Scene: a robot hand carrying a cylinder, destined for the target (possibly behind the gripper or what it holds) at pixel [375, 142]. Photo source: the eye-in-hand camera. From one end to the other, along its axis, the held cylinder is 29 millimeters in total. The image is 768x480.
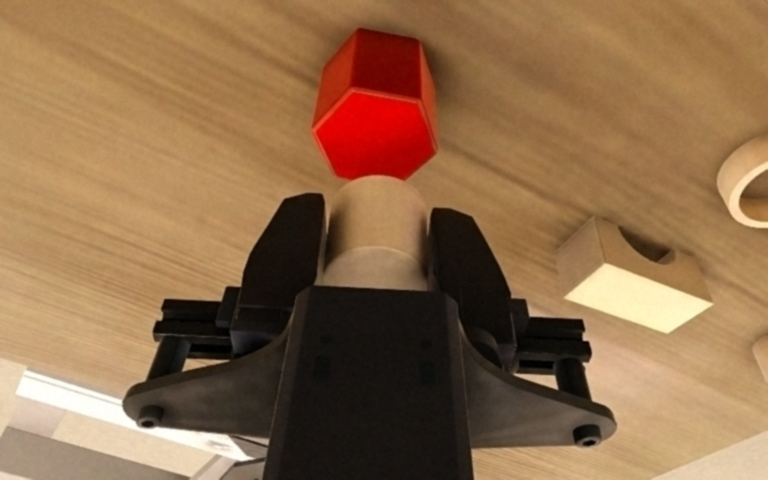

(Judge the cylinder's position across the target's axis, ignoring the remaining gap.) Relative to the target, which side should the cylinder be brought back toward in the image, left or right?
Left

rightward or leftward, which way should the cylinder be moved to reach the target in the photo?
leftward

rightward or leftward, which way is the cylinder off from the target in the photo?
rightward

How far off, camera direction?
5 mm too far from the camera.

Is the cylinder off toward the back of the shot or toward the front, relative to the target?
Toward the back

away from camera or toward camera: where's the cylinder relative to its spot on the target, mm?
away from camera, 5 mm
